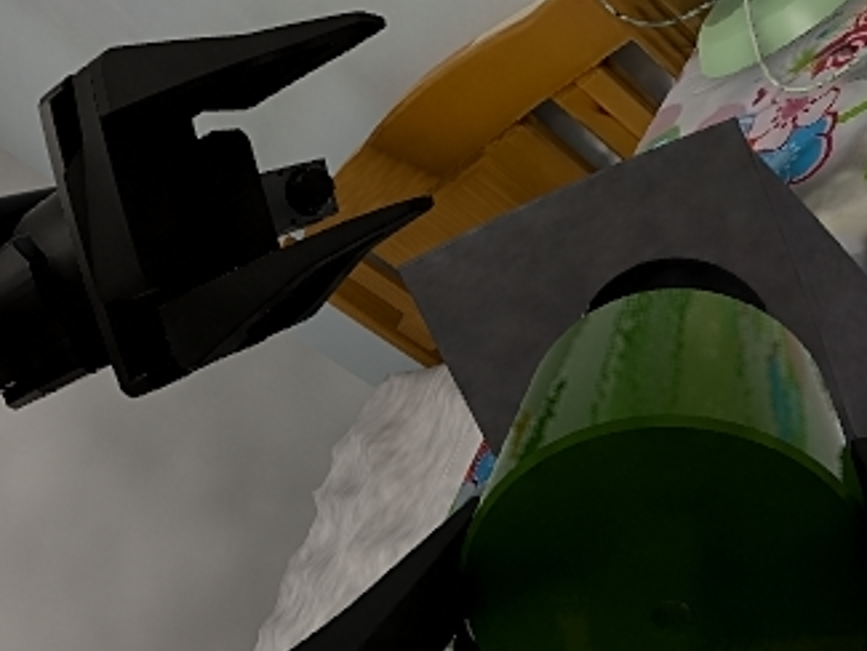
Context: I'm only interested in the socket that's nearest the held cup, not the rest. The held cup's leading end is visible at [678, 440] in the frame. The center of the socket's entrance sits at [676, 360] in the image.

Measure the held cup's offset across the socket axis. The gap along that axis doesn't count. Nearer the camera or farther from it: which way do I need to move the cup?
Farther from it.
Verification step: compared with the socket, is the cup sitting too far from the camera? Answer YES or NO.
NO
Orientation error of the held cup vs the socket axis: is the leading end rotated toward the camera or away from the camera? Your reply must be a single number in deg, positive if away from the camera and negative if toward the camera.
-5
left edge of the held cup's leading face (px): [523, 436]
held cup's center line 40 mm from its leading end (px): [672, 588]
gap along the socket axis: 71 mm
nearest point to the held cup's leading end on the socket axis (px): [673, 476]
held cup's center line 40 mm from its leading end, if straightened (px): [675, 563]
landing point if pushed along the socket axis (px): [679, 334]
